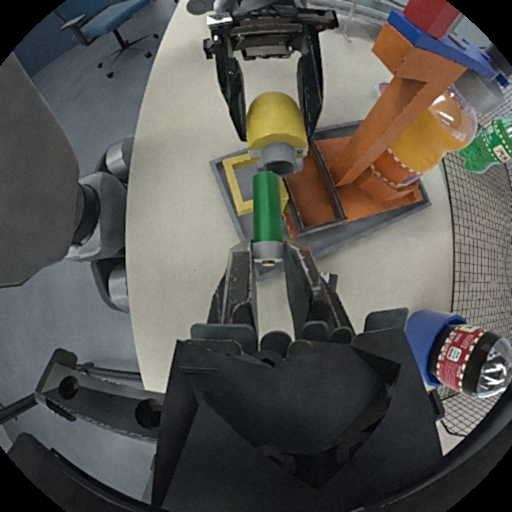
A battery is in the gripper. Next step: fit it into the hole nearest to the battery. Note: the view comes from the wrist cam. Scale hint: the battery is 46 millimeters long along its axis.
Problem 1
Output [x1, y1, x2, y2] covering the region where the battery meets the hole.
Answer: [190, 90, 360, 260]
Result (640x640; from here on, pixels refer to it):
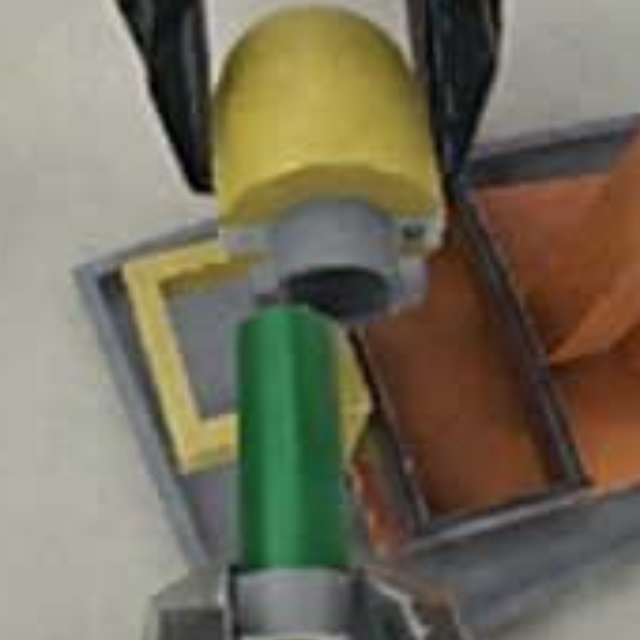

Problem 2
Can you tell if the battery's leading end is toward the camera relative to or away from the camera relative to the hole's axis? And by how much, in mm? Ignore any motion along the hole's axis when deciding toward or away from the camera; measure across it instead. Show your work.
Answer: Leading end at (285, 329), hole at (337, 298)
Gap along the axis ≈ 6.5 mm
Pushed straight in, it lands at (283, 290)
Its miss has a component of 11.6 px toward the camera
Scale that way ≈ 3.57 px/mm
Offset = 11.6 / 3.57 = 3.2 mm
Answer: Toward, 3.2 mm

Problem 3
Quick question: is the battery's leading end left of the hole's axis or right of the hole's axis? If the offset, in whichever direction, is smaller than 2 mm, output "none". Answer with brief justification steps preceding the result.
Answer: Leading end at (285, 329), hole at (337, 298)
Gap along the axis ≈ 6.5 mm
Pushed straight in, it lands at (283, 290)
Its miss has a component of 53.7 px left
Scale that way ≈ 6.92 px/mm
Offset = 53.7 / 6.92 = 7.8 mm
Answer: Left
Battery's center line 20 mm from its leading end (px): (290, 462)
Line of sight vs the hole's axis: 59°
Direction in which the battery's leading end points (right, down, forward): [-0.02, -0.99, 0.14]
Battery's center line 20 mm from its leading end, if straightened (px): (293, 461)
